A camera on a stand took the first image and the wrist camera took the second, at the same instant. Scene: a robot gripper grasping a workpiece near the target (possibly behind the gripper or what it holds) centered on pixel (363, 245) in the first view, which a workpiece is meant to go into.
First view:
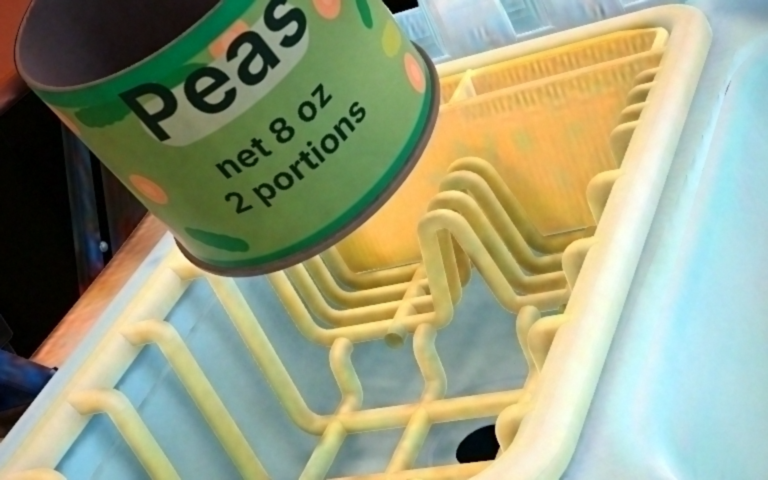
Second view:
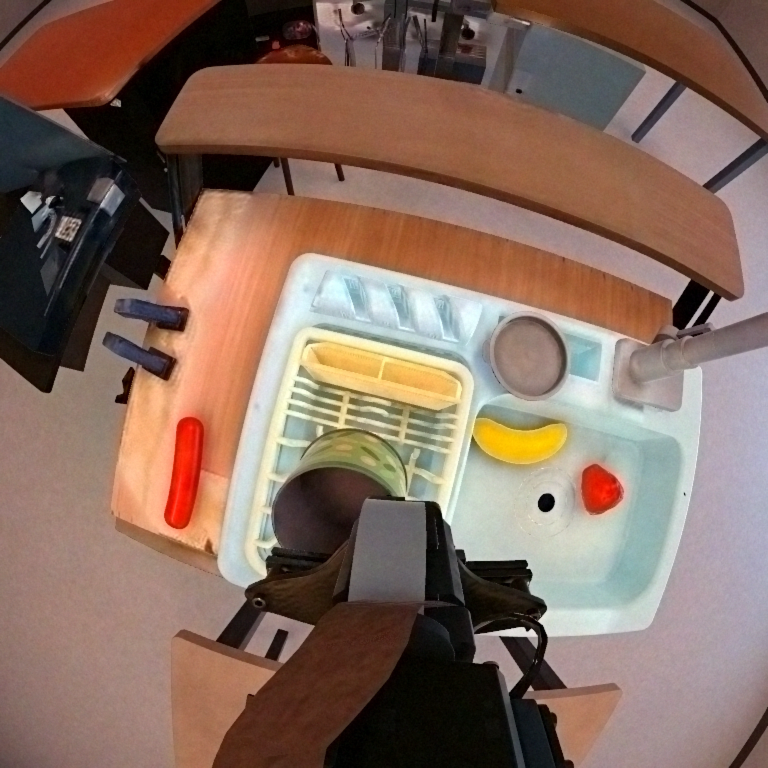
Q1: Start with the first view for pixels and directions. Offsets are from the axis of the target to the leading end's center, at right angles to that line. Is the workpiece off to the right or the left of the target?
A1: It's off to the left.

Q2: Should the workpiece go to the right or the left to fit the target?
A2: It should go to the right.

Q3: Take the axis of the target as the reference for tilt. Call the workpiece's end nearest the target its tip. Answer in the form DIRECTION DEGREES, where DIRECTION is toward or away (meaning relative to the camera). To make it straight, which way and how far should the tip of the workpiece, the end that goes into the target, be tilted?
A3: toward 14

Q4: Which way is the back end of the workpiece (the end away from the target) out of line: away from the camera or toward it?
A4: Toward it

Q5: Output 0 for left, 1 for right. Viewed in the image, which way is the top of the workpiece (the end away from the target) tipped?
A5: 0

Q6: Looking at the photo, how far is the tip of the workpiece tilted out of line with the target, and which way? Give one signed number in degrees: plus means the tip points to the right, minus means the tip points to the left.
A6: 10°

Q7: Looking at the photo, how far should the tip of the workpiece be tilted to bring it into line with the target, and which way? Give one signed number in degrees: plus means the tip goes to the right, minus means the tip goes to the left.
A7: -10°
